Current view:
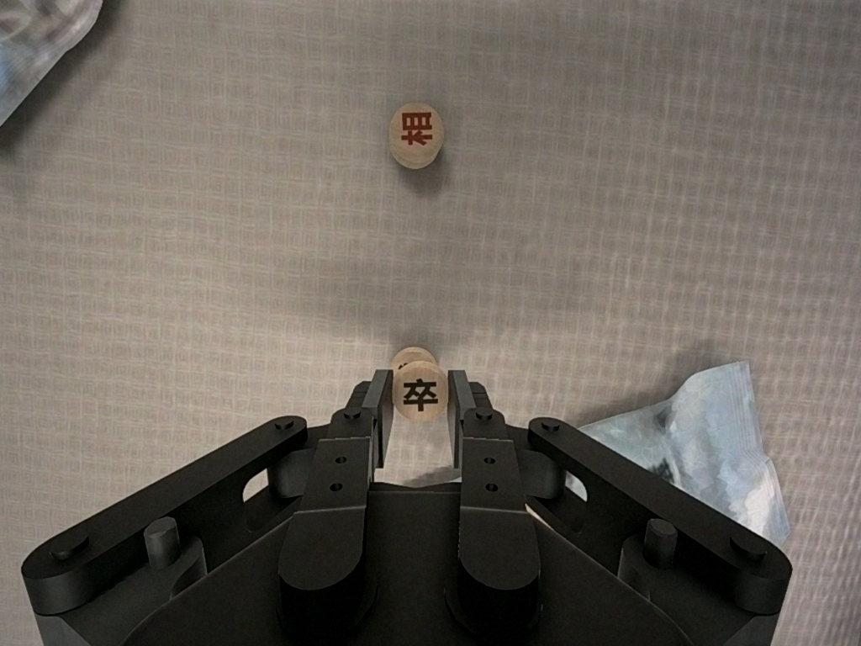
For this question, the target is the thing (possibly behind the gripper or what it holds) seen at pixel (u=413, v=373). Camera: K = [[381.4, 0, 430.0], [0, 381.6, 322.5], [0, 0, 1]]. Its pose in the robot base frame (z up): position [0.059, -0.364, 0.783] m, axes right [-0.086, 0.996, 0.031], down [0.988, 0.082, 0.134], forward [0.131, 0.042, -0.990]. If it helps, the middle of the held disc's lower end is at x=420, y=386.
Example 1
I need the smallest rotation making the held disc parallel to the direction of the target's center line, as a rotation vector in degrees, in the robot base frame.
[-1, -1, 0]
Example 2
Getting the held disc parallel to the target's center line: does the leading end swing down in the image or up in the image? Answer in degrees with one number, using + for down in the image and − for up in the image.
1.0
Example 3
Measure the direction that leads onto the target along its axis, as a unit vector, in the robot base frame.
[0.00, 0.00, -1.00]
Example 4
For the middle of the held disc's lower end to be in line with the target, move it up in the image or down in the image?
Down
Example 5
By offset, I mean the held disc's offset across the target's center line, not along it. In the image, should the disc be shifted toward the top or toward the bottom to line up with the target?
Toward the bottom
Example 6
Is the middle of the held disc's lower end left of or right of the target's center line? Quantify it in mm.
Right, 3 mm
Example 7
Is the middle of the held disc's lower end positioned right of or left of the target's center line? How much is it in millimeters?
Right, 3 mm
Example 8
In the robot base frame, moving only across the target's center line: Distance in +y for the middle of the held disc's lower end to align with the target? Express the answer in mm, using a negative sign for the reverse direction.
-3
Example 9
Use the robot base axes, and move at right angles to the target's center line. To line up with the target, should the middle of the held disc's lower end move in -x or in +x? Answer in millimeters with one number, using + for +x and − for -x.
3
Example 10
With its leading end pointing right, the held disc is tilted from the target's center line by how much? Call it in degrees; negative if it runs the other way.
1.2
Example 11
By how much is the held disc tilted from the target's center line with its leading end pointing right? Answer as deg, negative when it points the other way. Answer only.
1.2
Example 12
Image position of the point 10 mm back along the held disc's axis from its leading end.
x=420, y=394
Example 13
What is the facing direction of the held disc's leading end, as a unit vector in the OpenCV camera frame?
[-0.01, -0.15, 0.99]
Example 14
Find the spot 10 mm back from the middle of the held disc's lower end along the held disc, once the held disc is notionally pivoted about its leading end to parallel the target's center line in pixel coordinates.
x=420, y=394
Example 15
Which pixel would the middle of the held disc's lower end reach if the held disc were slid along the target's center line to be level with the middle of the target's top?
x=420, y=368
